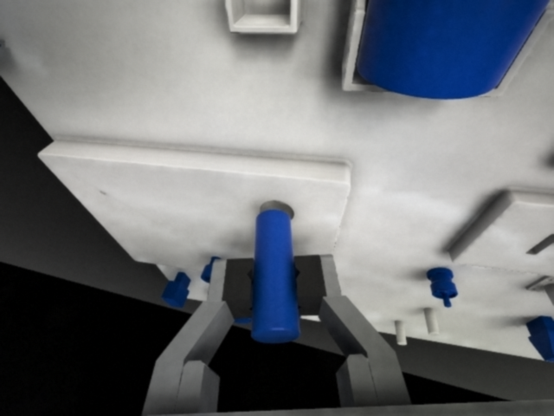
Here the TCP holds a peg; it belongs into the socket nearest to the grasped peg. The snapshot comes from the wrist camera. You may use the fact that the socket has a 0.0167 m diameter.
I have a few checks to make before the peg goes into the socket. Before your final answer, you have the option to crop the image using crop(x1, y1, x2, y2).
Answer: crop(90, 100, 340, 350)
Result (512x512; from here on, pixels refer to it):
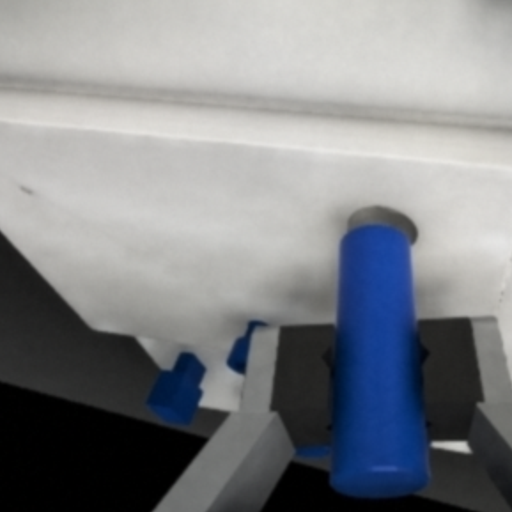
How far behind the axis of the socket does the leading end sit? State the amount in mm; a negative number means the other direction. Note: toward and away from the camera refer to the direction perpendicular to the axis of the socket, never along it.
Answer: -3
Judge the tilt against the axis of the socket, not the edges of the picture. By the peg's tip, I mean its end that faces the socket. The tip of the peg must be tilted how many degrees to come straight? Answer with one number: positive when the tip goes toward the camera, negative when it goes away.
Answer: +3°
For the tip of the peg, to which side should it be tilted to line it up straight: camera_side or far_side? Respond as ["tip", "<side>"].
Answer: ["tip", "camera_side"]
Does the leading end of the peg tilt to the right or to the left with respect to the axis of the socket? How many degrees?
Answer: Left, 11 degrees
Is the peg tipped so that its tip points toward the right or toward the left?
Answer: Its tip points toward the left.
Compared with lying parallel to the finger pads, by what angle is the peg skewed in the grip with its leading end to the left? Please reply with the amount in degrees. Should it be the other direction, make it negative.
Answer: 0
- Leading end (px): [374, 246]
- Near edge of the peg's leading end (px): [379, 223]
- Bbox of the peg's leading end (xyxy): [338, 222, 410, 268]
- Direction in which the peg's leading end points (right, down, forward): [-0.03, -0.74, 0.67]
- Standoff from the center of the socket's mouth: 8 mm
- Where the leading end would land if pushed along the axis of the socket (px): [380, 221]
